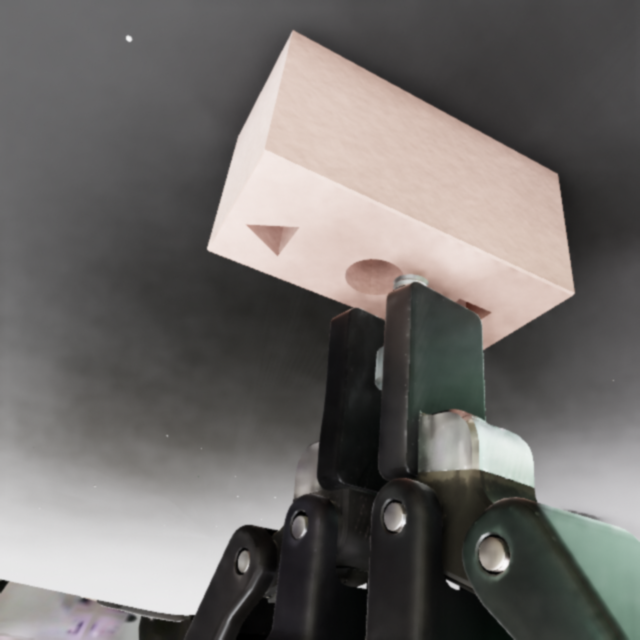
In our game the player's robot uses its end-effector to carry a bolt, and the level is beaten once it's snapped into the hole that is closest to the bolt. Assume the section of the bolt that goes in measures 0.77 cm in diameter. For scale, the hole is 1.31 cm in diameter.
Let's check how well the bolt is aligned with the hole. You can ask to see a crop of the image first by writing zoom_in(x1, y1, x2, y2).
zoom_in(310, 190, 540, 420)
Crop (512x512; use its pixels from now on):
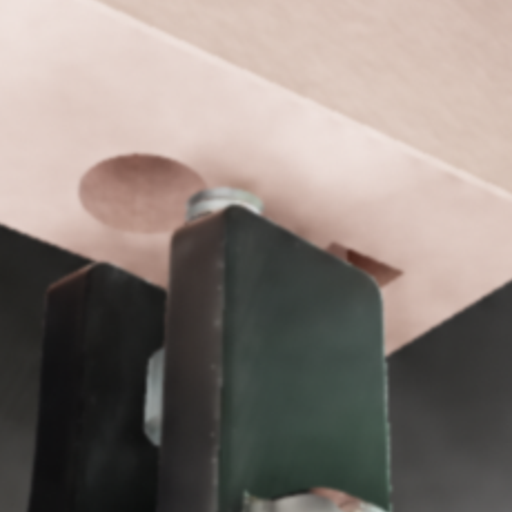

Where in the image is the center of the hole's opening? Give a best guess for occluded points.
x=143, y=195

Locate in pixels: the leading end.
x=224, y=207

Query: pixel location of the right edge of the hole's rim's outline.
x=209, y=198

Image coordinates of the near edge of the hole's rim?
x=144, y=153

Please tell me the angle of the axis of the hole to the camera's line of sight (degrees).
52.8°

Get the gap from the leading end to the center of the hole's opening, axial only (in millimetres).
0.7 mm

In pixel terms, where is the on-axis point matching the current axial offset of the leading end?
x=142, y=201

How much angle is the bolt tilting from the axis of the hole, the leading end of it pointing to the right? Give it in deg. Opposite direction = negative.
0.5

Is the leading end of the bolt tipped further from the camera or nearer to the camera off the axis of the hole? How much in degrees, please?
nearer, 7.3°

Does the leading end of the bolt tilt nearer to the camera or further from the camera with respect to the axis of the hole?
nearer

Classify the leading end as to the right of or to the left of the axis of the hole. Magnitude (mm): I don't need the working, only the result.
right, 8.1 mm
